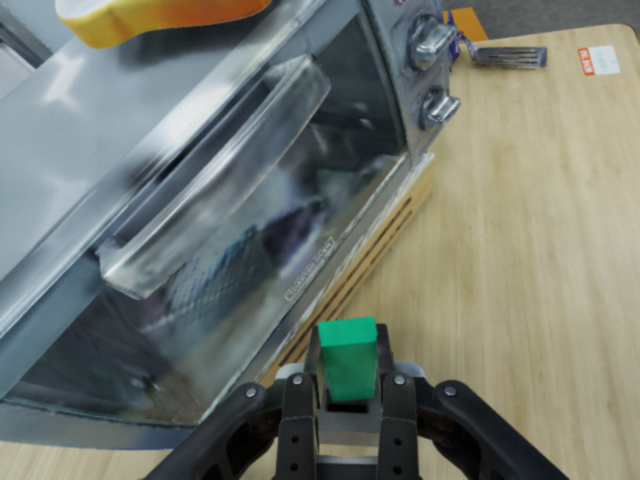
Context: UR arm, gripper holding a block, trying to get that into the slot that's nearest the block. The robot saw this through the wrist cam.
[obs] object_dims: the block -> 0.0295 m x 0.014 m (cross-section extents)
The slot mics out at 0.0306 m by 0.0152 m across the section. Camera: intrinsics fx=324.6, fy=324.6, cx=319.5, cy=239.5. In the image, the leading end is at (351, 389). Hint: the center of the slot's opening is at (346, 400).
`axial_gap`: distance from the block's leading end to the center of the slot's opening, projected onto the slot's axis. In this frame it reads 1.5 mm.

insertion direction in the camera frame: [0.07, 0.67, 0.74]
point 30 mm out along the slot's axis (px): (346, 386)
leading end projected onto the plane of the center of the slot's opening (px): (351, 390)
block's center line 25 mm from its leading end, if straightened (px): (351, 377)
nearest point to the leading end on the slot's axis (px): (346, 400)
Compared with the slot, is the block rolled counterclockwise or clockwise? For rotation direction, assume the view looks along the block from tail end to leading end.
counterclockwise
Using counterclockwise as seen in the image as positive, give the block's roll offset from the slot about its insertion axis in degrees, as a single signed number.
7
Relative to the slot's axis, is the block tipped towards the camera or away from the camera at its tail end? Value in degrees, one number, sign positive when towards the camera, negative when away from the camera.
0
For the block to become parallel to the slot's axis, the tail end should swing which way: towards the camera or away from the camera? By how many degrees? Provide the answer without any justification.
0°
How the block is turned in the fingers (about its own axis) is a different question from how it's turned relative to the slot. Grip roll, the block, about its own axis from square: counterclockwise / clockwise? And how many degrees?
6° counterclockwise
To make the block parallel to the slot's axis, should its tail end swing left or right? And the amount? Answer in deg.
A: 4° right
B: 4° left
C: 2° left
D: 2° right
D
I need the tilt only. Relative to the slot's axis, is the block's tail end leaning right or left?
left
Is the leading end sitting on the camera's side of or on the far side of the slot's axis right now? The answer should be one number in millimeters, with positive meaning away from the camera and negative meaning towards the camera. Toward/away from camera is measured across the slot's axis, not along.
6.9
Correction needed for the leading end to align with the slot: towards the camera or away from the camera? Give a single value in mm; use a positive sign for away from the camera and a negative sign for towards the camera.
-6.9
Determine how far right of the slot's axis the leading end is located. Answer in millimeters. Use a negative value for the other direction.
3.3
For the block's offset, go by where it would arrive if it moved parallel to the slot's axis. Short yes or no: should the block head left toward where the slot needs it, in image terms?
Yes
